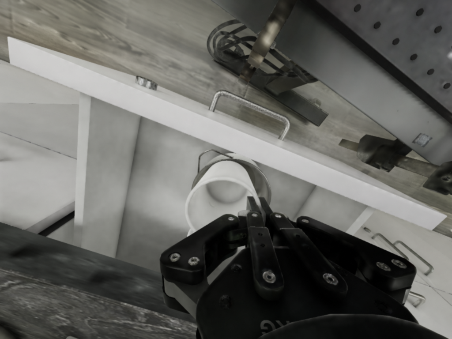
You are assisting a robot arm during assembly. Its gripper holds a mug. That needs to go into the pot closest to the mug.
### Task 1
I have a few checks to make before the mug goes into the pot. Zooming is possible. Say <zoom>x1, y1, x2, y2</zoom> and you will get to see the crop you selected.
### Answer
<zoom>130, 80, 340, 290</zoom>
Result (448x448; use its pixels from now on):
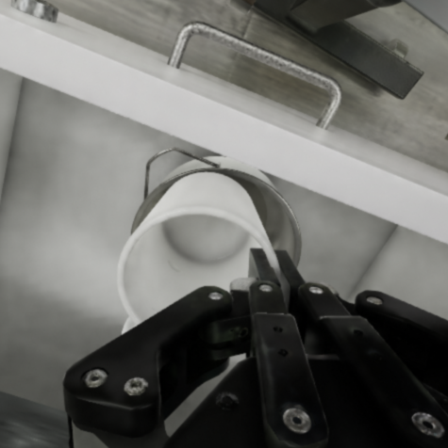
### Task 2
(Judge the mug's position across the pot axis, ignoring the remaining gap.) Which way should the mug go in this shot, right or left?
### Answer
It should go right.
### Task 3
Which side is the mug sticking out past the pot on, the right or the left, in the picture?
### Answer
left
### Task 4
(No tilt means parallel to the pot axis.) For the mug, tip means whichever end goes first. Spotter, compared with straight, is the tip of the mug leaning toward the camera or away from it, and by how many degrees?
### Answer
Away from the camera, 5°
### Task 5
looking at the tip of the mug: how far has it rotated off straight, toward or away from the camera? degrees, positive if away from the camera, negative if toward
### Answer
+5°
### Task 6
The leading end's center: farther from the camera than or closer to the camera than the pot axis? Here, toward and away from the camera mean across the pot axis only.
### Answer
closer
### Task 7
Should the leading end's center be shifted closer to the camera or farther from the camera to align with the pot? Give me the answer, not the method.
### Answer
farther
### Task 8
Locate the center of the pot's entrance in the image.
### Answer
(214, 249)
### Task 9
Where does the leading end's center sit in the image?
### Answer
(206, 219)
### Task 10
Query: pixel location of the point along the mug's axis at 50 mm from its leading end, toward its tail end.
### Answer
(202, 251)
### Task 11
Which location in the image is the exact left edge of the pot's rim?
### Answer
(135, 243)
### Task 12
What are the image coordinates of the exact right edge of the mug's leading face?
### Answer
(255, 223)
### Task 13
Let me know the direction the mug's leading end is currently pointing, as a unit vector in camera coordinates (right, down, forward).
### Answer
[0.05, -0.27, 0.96]
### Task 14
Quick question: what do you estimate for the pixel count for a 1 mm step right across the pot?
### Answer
1.4
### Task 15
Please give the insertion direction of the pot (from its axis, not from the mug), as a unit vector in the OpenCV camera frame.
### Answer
[0.05, -0.36, 0.93]
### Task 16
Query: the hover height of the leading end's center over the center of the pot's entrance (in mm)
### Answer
5.1 mm
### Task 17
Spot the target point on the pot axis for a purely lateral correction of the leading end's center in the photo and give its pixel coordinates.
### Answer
(214, 253)
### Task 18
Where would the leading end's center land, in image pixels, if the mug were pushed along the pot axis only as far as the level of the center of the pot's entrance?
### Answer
(207, 215)
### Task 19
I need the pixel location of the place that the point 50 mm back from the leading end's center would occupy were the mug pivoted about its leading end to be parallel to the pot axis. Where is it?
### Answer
(202, 259)
